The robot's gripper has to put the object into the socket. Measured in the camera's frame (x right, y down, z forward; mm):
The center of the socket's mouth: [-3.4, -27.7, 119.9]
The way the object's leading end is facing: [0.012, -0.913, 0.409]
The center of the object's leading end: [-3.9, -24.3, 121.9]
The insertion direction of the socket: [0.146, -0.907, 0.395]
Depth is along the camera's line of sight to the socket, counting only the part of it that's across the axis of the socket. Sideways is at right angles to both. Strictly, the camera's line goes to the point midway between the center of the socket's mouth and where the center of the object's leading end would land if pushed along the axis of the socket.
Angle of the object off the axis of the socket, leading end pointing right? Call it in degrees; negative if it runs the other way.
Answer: -8
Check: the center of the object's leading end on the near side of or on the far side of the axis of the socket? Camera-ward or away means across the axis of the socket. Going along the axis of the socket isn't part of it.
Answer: far side
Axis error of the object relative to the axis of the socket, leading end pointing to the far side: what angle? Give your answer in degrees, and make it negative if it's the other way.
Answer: +2
